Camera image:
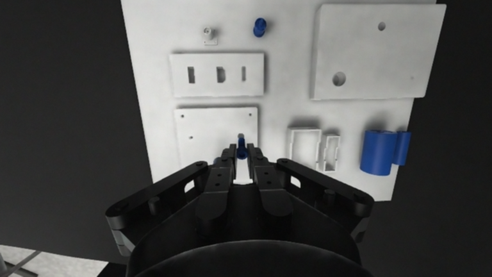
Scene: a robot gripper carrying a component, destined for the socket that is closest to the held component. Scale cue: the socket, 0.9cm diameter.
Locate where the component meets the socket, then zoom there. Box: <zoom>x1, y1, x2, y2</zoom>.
<zoom>190, 90, 290, 190</zoom>
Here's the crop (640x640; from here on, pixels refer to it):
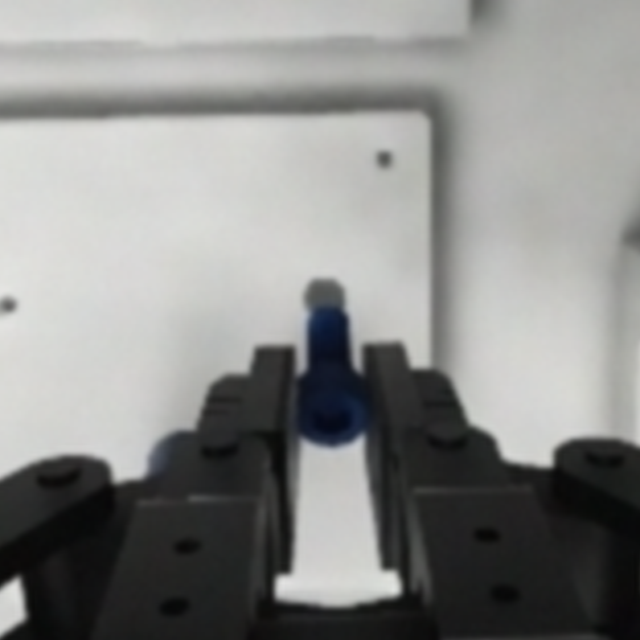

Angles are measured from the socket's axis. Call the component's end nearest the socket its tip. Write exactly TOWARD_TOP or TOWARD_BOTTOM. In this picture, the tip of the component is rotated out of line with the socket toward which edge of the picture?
TOWARD_TOP

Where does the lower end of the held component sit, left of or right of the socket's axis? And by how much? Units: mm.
0.5 mm right

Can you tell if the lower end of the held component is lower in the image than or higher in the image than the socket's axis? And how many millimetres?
0.1 mm higher

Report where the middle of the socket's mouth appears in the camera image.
(324, 298)

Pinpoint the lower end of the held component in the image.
(328, 321)

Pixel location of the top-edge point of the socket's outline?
(324, 277)

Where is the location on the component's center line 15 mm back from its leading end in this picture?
(329, 370)

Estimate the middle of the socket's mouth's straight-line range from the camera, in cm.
19.9 cm

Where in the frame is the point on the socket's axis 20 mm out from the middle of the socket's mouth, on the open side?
(325, 319)

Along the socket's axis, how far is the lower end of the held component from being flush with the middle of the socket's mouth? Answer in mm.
Hard to tell when looking along the axis: roughly 13 to 34 mm. A look from the side would settle it.

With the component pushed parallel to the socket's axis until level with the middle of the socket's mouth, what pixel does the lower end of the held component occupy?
(327, 298)

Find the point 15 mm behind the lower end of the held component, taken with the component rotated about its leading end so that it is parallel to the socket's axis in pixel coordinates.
(328, 340)

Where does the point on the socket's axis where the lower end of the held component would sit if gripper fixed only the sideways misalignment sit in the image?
(325, 322)
